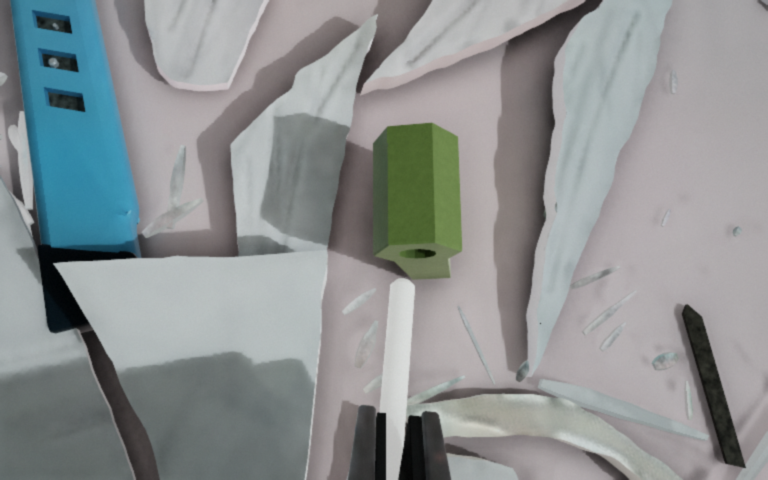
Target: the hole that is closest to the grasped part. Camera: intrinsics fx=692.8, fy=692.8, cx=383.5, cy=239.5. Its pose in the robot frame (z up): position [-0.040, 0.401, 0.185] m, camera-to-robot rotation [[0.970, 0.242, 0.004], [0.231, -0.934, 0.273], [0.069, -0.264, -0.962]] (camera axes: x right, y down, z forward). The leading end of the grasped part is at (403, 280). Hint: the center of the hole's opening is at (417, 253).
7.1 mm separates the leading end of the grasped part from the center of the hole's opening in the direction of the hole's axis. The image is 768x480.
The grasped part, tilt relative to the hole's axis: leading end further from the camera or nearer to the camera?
further

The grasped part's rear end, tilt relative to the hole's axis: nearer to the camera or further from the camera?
nearer

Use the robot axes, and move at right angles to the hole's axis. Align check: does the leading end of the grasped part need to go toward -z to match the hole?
no

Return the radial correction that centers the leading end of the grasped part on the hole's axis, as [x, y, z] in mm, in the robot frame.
[3.7, 0.9, 3.0]

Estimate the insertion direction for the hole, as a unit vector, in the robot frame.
[-0.24, 0.97, 0.00]
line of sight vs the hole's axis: 76 degrees
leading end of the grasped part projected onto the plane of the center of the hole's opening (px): (402, 256)
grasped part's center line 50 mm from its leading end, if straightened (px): (405, 466)
